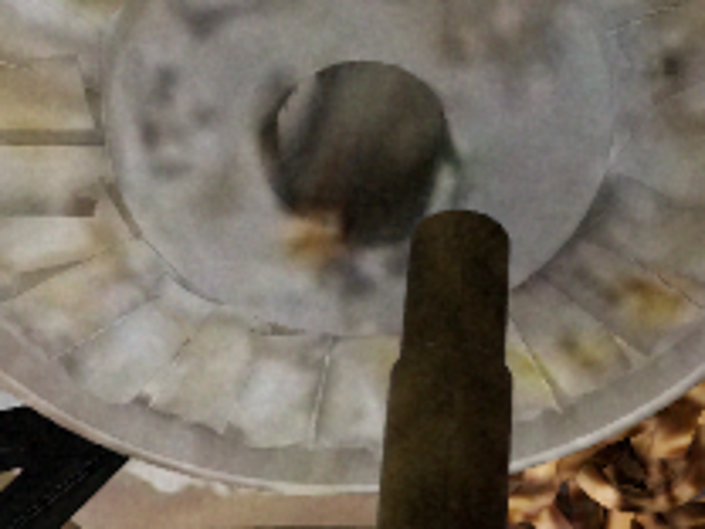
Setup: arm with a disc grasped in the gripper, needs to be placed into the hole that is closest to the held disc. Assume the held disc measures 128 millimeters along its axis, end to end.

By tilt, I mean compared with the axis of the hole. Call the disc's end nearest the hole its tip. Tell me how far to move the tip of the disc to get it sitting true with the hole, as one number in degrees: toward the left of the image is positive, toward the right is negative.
7.8°

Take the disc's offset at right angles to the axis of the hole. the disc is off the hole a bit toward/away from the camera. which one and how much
away, 11.3 mm

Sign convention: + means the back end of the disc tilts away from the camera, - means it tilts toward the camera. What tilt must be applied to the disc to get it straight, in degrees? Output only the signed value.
-9.1
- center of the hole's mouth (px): (362, 151)
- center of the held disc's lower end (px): (460, 242)
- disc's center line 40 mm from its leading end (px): (442, 506)
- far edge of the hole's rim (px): (371, 229)
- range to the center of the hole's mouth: 18.4 cm
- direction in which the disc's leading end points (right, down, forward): [0.07, -0.88, 0.47]
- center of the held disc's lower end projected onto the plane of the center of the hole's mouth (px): (456, 213)
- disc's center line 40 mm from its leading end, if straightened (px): (488, 473)
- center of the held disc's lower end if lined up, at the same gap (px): (363, 180)
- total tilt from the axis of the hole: 11.9°
